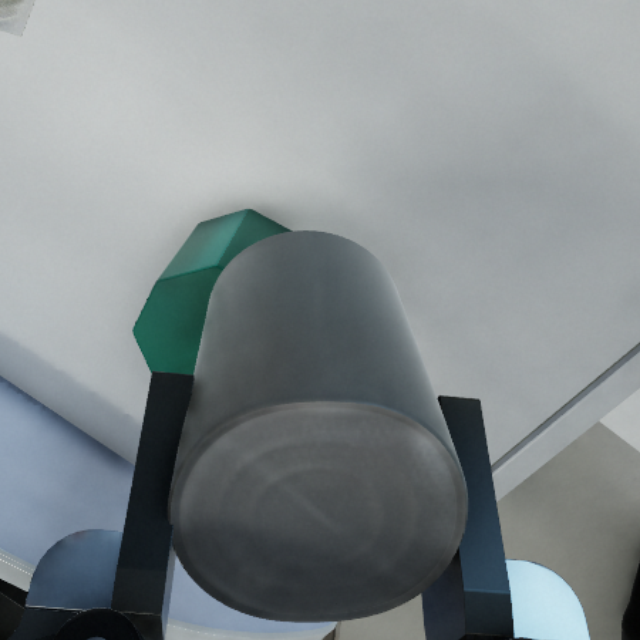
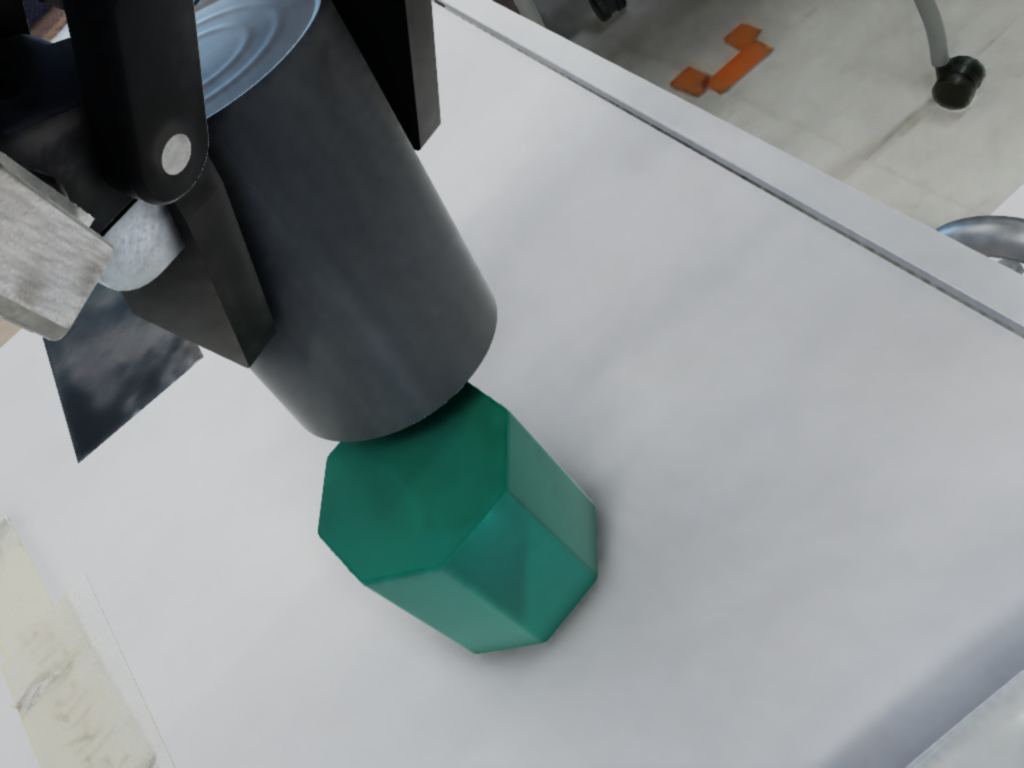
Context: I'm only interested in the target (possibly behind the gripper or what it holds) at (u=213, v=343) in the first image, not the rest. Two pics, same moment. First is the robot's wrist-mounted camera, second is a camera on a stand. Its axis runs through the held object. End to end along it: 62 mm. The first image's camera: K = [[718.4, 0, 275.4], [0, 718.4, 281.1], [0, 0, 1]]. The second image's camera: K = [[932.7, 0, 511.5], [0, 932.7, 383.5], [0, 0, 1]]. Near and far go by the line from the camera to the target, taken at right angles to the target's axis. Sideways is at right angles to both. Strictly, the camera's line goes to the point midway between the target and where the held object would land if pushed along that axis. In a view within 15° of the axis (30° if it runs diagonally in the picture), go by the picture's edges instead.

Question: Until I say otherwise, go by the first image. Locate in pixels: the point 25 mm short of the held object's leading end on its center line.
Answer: (308, 381)

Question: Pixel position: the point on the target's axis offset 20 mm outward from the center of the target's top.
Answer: (192, 389)

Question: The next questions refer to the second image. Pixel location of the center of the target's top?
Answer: (409, 472)

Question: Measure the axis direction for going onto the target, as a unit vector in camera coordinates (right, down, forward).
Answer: [0.44, 0.51, 0.74]

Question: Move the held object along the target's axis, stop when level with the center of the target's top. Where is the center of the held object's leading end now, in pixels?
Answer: (404, 363)

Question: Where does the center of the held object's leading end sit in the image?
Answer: (393, 351)

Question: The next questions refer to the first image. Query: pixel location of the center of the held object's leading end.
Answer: (304, 318)

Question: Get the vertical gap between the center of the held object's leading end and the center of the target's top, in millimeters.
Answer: 4

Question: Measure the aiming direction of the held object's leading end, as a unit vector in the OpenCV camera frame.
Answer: [0.00, -0.43, 0.90]

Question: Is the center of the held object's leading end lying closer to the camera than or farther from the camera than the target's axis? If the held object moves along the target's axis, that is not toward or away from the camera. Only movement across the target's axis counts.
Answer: Closer

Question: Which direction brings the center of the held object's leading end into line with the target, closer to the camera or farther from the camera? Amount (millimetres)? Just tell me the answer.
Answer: 17 mm farther

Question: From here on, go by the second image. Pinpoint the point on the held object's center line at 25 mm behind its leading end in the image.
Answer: (323, 253)

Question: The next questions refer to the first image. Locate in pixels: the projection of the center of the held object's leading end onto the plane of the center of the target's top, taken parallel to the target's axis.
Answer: (306, 310)

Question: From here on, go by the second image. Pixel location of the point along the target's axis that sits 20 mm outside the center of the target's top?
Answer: (342, 417)

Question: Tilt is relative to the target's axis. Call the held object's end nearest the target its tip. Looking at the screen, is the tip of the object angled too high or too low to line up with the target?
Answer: Too low
